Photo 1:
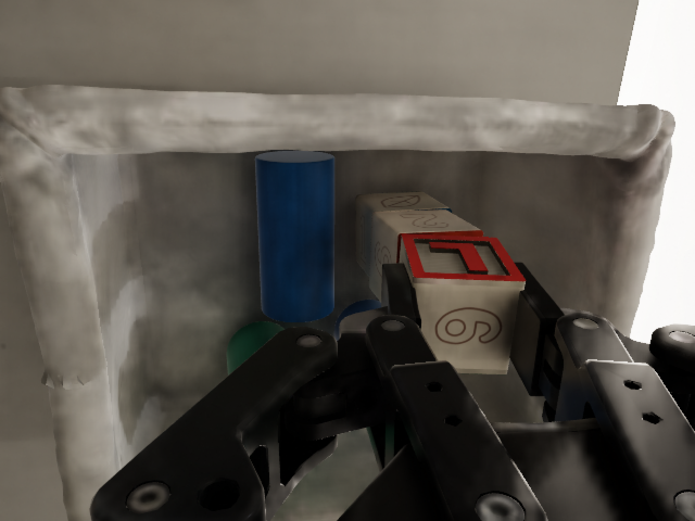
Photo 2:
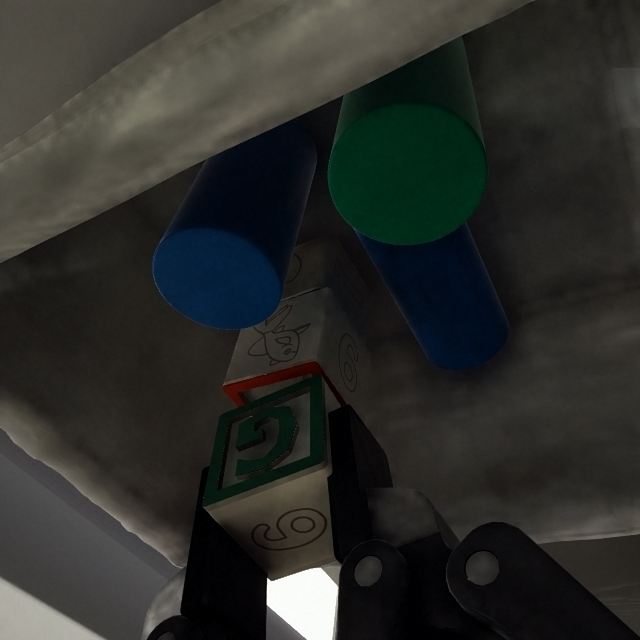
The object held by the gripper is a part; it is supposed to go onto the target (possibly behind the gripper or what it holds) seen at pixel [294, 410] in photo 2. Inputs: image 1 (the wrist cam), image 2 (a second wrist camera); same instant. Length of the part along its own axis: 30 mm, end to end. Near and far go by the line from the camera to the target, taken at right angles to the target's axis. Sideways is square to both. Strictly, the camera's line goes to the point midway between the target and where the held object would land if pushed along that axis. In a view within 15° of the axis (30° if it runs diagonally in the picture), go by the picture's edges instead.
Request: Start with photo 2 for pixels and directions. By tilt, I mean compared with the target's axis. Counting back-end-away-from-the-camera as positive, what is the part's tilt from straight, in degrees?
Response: -12.3 degrees

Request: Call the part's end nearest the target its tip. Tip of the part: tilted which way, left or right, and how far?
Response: 6.5° to the left

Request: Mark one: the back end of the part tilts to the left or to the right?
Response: right

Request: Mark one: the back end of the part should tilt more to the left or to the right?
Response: left

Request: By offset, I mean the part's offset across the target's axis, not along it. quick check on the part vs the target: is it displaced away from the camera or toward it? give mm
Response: away from the camera, 0.7 mm

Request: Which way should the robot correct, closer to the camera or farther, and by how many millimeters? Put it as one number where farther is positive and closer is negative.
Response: -0.7 mm

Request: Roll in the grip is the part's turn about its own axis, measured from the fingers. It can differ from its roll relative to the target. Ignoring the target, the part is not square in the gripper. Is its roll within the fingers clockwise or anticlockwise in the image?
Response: Clockwise

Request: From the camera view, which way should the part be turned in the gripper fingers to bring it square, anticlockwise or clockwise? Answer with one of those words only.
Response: anticlockwise

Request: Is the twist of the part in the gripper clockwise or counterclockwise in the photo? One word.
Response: clockwise

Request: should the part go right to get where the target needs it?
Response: no

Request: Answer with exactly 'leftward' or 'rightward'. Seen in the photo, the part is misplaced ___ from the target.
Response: rightward
